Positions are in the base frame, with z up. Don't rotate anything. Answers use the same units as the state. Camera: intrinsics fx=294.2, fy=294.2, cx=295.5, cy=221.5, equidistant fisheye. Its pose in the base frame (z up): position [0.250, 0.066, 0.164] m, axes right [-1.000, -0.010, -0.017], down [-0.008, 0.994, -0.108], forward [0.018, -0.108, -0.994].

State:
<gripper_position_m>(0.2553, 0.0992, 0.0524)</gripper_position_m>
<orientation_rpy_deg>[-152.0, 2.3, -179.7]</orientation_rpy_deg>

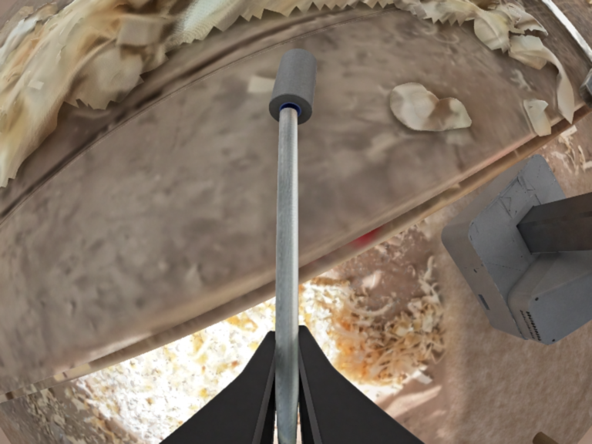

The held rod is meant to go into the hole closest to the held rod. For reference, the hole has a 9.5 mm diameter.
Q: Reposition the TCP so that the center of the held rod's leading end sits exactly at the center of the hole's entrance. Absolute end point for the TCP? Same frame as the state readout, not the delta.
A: (0.2545, 0.0977, 0.0515)
